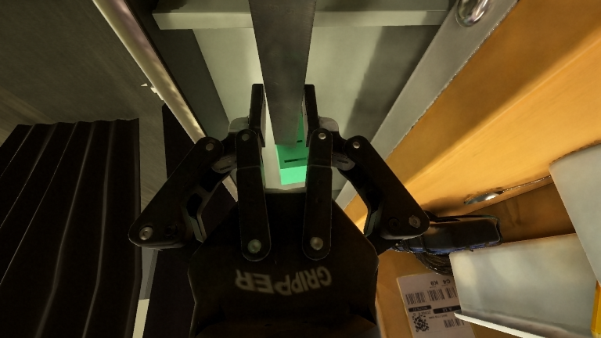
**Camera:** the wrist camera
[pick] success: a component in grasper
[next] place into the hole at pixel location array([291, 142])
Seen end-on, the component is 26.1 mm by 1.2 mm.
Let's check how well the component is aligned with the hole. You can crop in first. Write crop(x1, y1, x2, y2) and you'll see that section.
crop(210, 80, 330, 200)
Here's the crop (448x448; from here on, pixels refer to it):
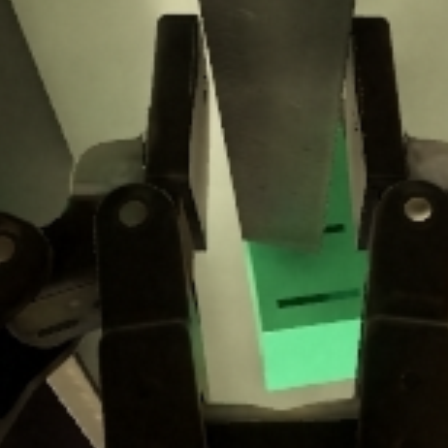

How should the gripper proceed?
Tilt the component's tail end 16 deg further from the camera, pivoting on its leading end. Twist it 20 deg anticlockwise, as seen from its tail end. Move the component 8 mm to the right and 13 mm further from the camera. Then slide it straight in.

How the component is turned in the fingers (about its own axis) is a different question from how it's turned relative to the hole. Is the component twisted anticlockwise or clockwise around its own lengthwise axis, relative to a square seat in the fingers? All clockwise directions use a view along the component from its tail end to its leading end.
clockwise
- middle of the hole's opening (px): (305, 232)
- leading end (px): (281, 246)
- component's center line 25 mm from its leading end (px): (280, 221)
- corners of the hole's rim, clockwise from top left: (264, 233), (344, 223), (345, 231), (266, 241)
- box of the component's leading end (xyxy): [242, 237, 320, 255]
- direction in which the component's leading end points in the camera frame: [-0.06, 0.20, 0.98]
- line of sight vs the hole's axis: 34 deg
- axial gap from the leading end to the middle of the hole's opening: 11 mm
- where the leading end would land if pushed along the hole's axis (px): (281, 264)
